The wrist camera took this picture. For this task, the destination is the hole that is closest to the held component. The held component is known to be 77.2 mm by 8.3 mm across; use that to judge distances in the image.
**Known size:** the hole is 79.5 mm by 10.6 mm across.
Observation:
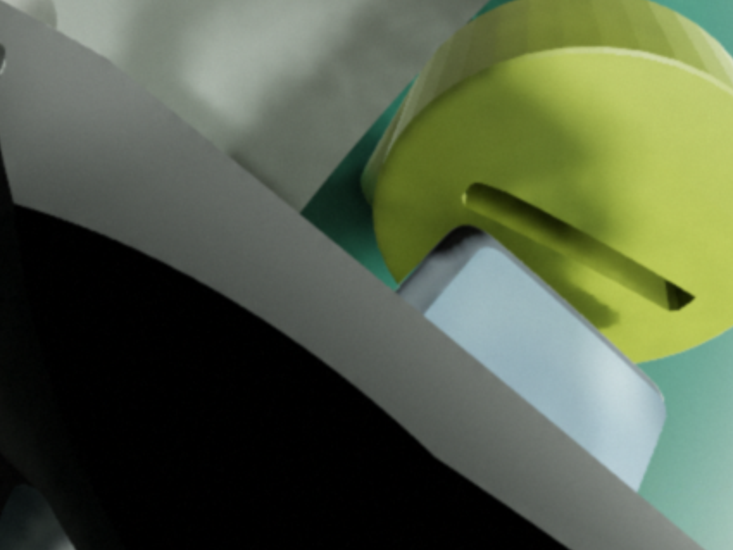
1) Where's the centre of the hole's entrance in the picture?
(589, 252)
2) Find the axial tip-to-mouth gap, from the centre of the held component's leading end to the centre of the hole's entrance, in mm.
17.5 mm
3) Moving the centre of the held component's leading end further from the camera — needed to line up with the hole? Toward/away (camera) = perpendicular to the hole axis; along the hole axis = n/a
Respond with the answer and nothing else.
No
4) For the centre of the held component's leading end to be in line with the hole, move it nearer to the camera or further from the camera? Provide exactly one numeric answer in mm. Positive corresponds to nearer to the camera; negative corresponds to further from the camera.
5.2
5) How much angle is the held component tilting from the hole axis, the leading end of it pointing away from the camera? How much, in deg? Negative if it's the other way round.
10.0
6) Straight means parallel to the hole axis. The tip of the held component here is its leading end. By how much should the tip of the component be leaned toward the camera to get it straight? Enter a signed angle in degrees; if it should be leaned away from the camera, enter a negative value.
10.0°
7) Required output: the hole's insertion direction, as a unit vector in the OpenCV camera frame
[0.14, -0.83, 0.54]
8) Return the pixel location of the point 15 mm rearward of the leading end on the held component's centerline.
(547, 350)
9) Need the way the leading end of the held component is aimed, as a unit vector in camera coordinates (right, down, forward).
[0.52, -0.67, 0.53]
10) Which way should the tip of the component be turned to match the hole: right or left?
Left
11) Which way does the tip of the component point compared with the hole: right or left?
Right
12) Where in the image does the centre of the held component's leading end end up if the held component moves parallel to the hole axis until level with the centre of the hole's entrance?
(569, 265)
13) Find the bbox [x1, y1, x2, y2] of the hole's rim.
[461, 182, 691, 310]
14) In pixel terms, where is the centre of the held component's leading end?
(569, 312)
